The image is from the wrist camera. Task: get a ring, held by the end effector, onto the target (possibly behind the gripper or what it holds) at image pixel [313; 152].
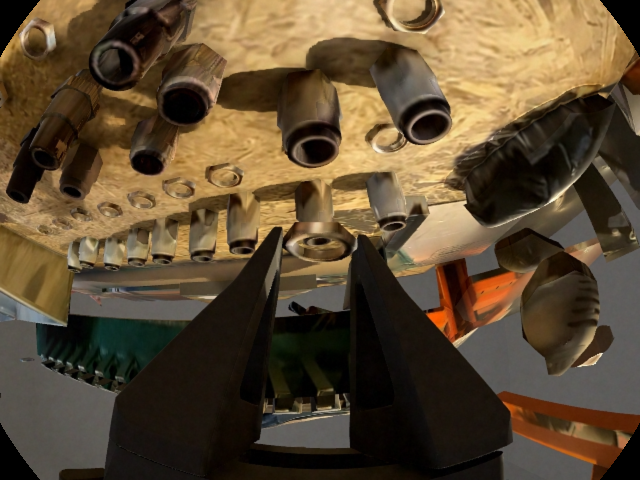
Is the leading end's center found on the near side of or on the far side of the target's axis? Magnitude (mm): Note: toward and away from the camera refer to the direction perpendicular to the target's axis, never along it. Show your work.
Leading end at (319, 239), target at (313, 152)
Gap along the axis ≈ 34.2 mm
Pushed straight on, it lands at (312, 166)
Its miss has a component of 13.4 px to the far side
Scale that way ≈ 1.45 px/mm
Offset = 13.4 / 1.45 = 9.2 mm
=> Far side, 9.2 mm
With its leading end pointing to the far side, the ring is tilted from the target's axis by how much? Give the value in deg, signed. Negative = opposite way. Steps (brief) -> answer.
Leading end at (319, 239)
10 mm back along its center line: (317, 264)
If it were straight, that would be at (322, 265)
The difference has a component of 0.9 px to the near side
At about 0.7 px/mm, that's 0.9 / 0.7 = 1.3 mm
Its back end leans asin(1.3 / 10) = 7° that way, so its leading end points to the far side
=> +7
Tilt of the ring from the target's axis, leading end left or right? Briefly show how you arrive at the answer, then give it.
Leading end at (319, 239)
10 mm back along its center line: (317, 264)
If it were straight, that would be at (322, 265)
The difference has a component of 3.9 px left
At about 2.77 px/mm, that's 3.9 / 2.77 = 1.4 mm
Its back end leans asin(1.4 / 10) = 8° that way, so its leading end points right
=> Right
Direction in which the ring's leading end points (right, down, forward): [0.05, -0.89, 0.46]
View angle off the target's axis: 50 degrees
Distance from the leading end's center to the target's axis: 9.3 mm
